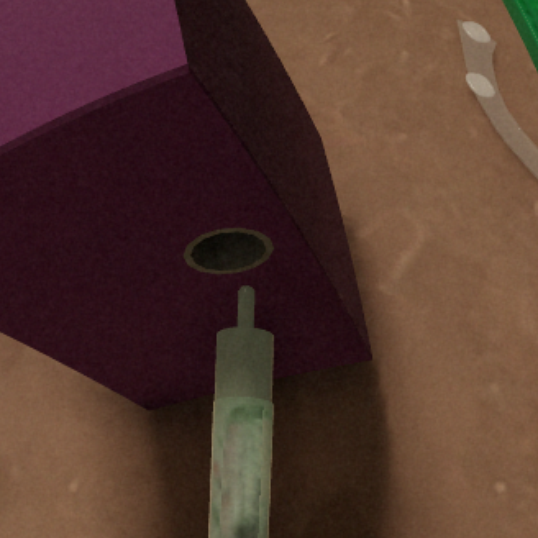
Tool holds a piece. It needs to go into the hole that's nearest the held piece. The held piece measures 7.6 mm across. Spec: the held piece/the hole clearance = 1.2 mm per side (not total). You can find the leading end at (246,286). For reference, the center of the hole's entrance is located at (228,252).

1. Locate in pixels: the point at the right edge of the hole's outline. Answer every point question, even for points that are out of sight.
(266,247)
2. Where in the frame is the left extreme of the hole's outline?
(191,257)
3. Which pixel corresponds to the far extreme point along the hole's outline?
(231,270)
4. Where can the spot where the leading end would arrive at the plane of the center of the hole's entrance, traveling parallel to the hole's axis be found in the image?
(240,250)
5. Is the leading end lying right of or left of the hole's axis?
Right
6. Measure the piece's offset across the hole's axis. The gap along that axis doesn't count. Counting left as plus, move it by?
1.6 mm
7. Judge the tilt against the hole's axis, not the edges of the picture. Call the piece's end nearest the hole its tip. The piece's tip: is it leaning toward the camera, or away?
toward
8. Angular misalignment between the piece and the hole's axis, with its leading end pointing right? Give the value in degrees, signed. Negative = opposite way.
9.6
